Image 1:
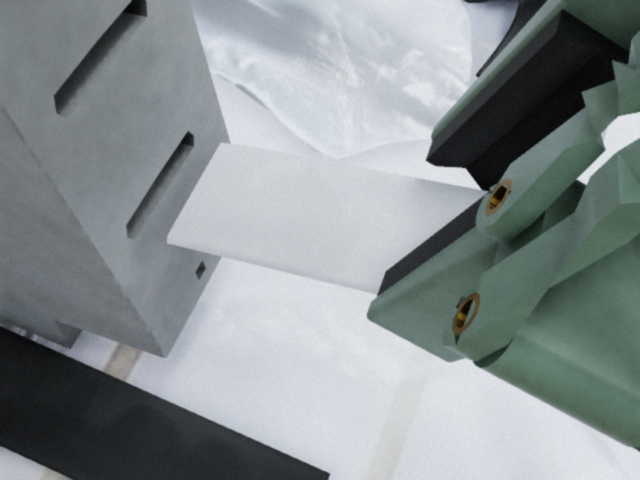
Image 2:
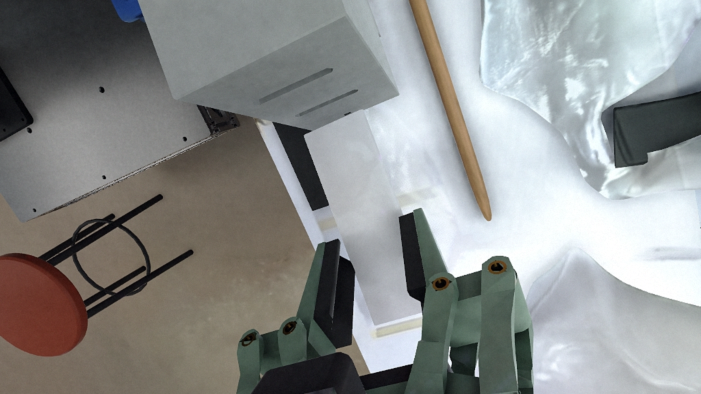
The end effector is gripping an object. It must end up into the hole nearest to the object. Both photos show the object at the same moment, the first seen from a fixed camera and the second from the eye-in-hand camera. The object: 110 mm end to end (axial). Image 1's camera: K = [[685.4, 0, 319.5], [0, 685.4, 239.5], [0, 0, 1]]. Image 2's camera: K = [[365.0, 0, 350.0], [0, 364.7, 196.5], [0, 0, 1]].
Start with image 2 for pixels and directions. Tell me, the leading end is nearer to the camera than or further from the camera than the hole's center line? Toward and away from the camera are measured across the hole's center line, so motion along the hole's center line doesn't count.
Nearer
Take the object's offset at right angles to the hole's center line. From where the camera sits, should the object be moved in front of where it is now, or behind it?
behind
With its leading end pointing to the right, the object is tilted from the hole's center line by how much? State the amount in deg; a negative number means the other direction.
-0.8
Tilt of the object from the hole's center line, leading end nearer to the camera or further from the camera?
Further
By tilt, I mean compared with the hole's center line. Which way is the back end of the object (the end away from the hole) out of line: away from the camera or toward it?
Toward it
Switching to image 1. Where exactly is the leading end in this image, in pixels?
(196, 190)
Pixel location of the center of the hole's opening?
(161, 183)
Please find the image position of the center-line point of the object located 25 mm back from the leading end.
(281, 208)
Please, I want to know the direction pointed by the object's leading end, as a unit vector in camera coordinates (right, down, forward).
[-0.93, -0.21, 0.30]
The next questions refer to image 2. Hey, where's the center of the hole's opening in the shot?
(325, 103)
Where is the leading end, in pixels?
(332, 122)
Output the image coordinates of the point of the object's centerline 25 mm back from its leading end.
(348, 166)
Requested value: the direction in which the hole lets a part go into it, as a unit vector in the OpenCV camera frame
[-0.34, -0.94, -0.01]
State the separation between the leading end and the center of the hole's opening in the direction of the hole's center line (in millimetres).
11.1
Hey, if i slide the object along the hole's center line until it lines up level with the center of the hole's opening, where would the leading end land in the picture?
(325, 103)
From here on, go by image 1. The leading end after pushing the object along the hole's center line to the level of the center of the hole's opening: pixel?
(161, 181)
